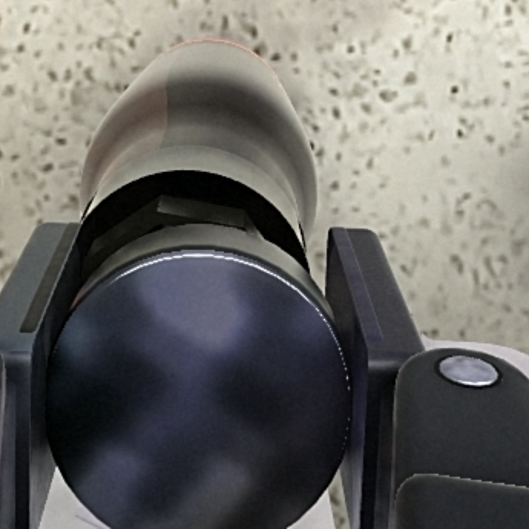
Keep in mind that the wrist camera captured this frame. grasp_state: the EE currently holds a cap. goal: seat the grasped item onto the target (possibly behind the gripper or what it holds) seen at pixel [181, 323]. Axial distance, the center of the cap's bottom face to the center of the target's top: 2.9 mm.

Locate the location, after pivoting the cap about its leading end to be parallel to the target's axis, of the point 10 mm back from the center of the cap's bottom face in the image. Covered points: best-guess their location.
[198, 400]
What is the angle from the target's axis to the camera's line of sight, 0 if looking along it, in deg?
20°
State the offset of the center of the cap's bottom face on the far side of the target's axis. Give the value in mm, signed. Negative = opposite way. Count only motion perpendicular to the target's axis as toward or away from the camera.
3
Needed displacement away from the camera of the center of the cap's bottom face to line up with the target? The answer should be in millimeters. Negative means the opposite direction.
-3
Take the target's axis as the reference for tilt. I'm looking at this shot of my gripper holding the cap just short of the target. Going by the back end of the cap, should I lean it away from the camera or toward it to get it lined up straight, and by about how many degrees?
Away from the camera, 3°
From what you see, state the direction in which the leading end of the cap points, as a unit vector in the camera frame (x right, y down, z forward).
[0.01, -0.02, 1.00]
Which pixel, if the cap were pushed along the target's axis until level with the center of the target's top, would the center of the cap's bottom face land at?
[201, 352]
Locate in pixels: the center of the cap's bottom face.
[200, 362]
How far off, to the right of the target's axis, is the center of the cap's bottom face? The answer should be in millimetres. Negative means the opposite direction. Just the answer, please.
3
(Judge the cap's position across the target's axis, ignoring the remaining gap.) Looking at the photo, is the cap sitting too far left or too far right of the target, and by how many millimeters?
Too far right, 3 mm
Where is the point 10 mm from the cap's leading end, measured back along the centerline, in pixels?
[198, 395]
